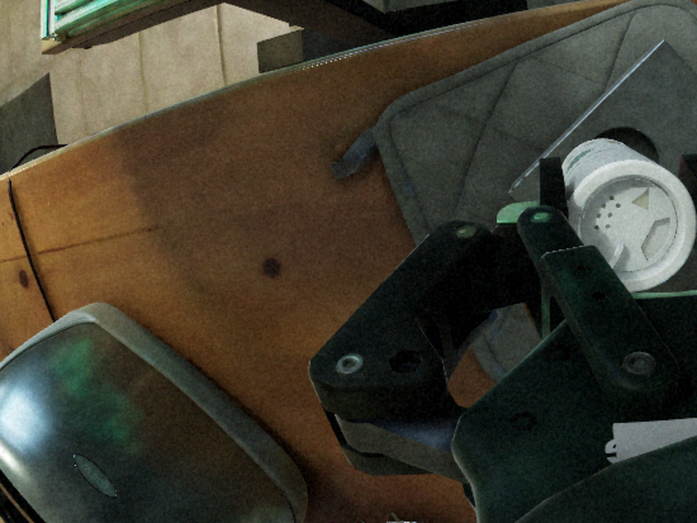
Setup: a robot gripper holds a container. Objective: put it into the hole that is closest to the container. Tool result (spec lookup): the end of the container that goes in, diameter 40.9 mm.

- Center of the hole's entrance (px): (622, 169)
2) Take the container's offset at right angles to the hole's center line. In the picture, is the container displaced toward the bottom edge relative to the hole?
Yes
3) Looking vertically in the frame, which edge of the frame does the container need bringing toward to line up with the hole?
The top edge
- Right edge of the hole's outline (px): (664, 170)
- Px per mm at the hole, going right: 1.9
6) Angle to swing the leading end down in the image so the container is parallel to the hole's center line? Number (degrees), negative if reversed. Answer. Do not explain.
1
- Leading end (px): (602, 182)
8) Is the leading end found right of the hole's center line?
No
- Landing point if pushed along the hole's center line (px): (596, 173)
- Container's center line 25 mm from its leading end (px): (608, 192)
